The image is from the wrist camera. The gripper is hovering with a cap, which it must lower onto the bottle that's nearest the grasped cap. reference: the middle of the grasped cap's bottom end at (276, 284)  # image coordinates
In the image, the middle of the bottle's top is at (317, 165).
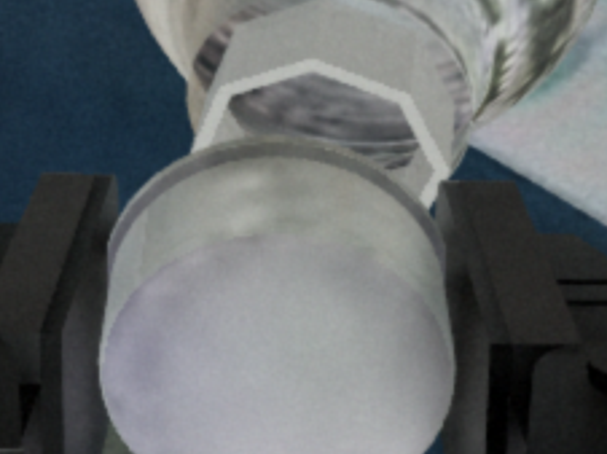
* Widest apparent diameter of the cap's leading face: 348 px
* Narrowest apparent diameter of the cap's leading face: 288 px
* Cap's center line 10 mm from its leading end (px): (275, 352)
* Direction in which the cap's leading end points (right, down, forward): [0.04, -0.42, 0.90]
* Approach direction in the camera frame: [0.17, -0.55, 0.82]
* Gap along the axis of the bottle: 17.4 mm
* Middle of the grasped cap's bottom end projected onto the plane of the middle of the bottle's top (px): (299, 163)
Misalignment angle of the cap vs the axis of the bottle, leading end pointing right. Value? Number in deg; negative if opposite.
-6
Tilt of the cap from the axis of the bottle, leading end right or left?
Left
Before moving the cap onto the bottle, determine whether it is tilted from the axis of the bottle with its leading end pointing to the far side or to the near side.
Far side
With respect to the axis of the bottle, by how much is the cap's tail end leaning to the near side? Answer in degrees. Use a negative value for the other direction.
+9
